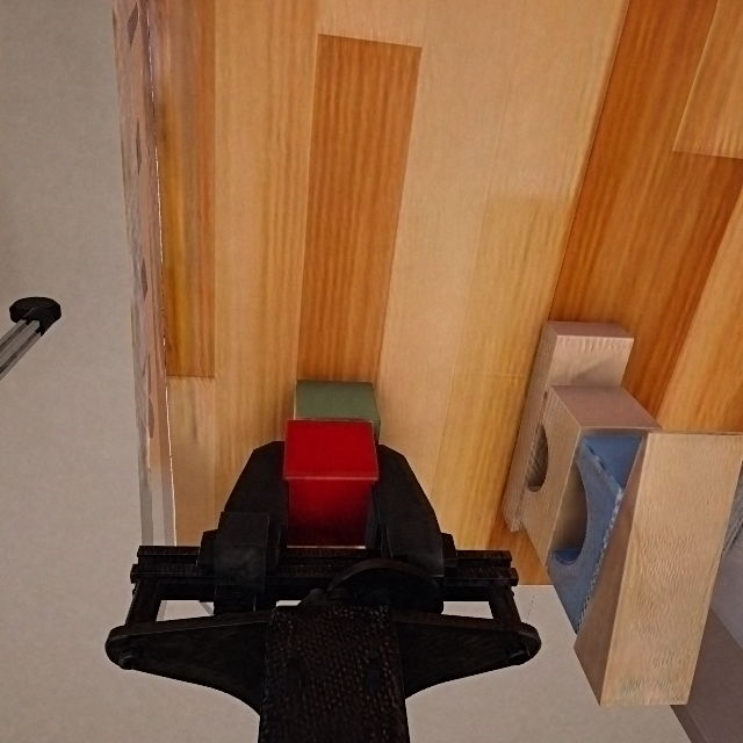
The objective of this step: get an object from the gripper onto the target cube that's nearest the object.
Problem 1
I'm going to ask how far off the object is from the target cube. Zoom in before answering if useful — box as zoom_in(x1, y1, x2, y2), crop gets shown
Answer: zoom_in(230, 360, 440, 570)
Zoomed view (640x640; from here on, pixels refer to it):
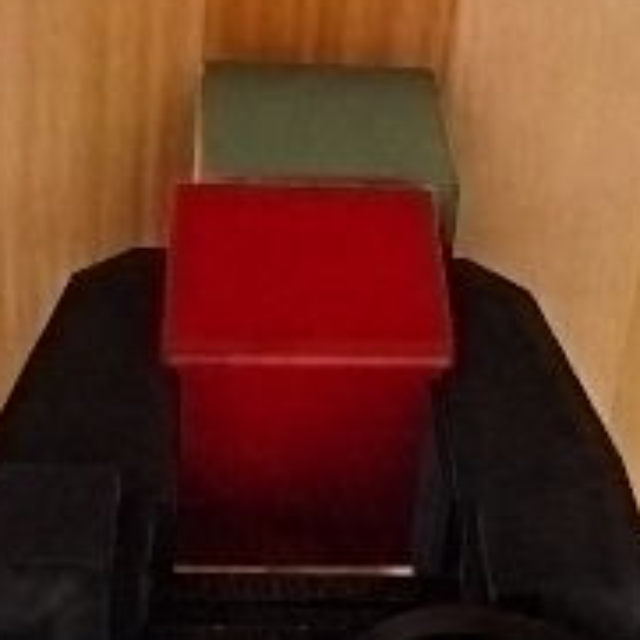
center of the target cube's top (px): (322, 293)
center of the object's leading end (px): (296, 288)
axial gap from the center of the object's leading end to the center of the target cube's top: 2 mm
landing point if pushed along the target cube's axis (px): (296, 278)
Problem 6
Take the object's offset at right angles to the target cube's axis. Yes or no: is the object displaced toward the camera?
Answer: Yes
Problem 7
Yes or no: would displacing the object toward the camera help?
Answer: No
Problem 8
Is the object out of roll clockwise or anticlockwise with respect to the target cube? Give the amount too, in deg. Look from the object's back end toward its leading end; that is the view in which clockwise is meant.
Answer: anticlockwise, 1 degree
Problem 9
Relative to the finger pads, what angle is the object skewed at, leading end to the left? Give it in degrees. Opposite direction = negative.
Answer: +1
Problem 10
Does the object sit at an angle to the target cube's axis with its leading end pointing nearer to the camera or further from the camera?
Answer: nearer
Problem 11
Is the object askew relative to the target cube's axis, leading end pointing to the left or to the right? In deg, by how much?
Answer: right, 2 degrees
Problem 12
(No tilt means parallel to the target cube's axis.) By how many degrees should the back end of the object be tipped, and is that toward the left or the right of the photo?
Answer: 2°, toward the right.
